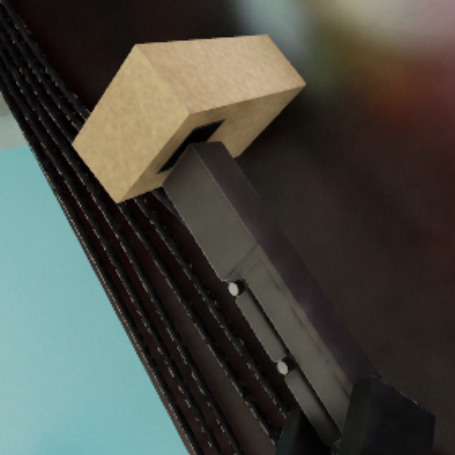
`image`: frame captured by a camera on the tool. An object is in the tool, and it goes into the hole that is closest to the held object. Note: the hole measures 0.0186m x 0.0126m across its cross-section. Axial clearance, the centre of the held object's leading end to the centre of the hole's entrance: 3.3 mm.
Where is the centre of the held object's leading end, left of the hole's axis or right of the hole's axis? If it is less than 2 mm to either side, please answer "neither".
Left

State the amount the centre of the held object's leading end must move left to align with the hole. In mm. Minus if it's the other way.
-3

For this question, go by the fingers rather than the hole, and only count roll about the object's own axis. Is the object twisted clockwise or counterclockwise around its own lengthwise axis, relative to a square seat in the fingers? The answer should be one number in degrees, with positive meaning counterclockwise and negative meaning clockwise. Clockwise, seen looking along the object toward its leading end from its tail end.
-6

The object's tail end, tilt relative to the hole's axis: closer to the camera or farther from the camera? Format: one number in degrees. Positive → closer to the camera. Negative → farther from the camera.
11

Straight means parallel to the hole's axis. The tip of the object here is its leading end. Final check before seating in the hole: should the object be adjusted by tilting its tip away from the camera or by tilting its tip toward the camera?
It should be adjusted by tilting its tip 11° toward the camera.

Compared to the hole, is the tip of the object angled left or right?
Right.

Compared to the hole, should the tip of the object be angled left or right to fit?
Left.

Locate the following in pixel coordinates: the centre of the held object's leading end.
(190, 161)

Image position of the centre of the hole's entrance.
(190, 146)

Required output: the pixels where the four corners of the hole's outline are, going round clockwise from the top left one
(193, 129), (223, 121), (188, 161), (158, 172)

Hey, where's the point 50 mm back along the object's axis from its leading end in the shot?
(290, 315)

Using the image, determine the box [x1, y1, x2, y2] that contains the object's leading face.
[158, 138, 222, 184]

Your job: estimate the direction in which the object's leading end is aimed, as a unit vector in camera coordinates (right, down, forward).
[-0.55, -0.80, 0.25]

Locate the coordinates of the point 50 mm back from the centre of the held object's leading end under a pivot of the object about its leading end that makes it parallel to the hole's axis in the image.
(303, 306)

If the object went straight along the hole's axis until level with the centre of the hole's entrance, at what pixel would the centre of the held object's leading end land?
(183, 152)
